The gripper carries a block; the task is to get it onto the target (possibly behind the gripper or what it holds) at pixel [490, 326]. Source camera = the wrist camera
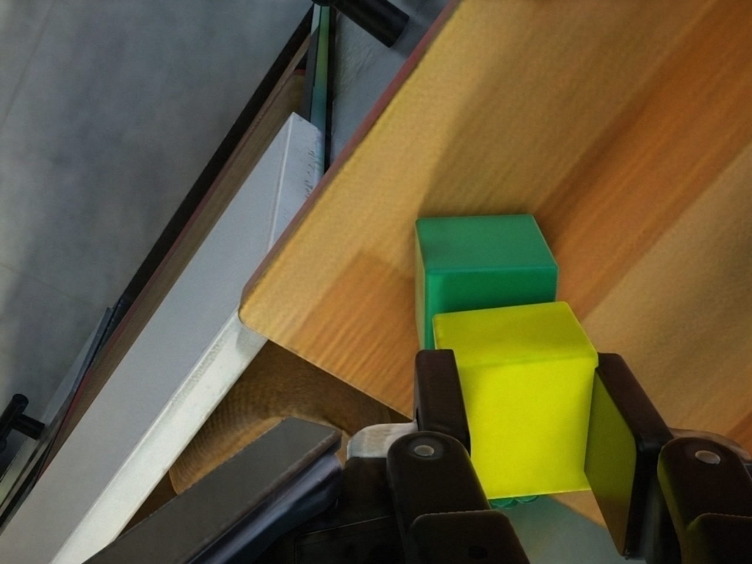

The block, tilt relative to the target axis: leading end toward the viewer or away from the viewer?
away
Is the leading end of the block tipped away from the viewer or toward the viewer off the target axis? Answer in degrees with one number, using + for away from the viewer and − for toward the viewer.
10
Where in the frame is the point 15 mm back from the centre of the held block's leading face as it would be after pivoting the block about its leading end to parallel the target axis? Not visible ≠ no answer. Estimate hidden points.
[515, 408]
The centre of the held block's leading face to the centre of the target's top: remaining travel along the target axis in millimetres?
6.1 mm
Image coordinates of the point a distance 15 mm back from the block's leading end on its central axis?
[513, 397]
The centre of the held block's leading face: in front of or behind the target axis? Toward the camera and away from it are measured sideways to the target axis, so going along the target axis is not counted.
behind
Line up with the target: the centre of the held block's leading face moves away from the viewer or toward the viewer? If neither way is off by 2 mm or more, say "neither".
toward
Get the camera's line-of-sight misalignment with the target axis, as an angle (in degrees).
32
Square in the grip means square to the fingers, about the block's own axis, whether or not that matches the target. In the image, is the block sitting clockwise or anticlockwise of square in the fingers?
anticlockwise
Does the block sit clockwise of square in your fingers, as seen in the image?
No
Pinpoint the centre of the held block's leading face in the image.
[503, 367]
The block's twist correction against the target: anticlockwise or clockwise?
The twist correction is clockwise.
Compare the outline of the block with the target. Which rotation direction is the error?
Counterclockwise
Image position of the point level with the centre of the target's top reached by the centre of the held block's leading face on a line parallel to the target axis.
[499, 353]
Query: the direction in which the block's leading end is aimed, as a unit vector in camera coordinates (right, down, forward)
[0.01, -0.31, 0.95]
